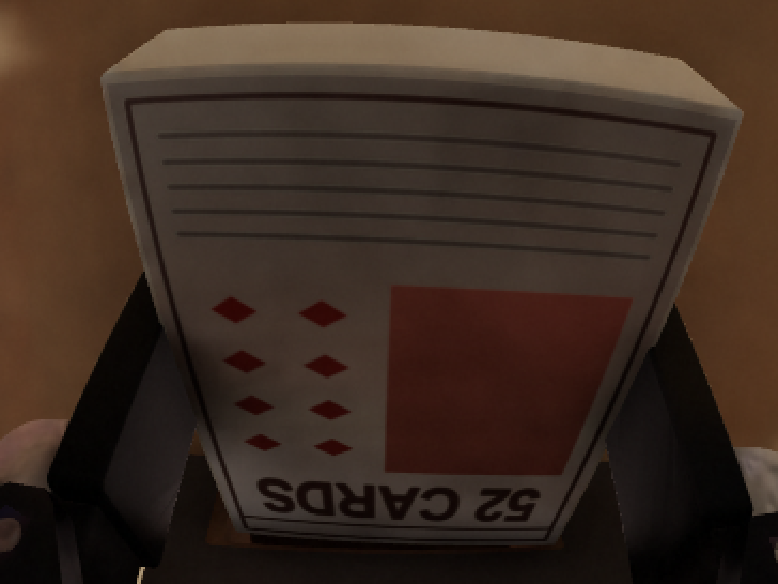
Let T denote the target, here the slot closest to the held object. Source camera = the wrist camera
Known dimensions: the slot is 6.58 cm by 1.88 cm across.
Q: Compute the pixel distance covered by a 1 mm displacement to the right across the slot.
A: 4.8
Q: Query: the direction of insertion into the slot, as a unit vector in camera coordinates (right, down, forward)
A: [-0.07, 0.84, 0.54]
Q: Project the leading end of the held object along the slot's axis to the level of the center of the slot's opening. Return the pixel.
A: (396, 512)
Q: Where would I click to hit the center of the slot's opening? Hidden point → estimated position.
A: (386, 512)
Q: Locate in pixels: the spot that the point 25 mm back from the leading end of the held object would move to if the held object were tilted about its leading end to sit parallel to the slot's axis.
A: (404, 417)
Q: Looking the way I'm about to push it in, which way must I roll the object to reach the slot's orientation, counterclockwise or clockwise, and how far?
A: Counterclockwise, 2.8°.
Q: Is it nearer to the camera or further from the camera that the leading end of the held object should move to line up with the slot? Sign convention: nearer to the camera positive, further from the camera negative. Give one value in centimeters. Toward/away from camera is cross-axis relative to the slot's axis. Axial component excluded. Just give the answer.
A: 0.0
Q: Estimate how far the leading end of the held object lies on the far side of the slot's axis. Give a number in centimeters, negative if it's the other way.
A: 0.0
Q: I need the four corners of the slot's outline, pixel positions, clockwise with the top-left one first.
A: (237, 473), (530, 479), (547, 545), (222, 541)
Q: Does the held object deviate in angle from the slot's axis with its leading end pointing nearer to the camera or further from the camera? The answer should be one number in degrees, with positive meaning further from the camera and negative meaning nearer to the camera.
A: 9.3
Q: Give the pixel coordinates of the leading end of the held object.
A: (397, 506)
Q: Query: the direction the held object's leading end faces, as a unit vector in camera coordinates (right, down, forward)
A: [-0.05, 0.74, 0.67]
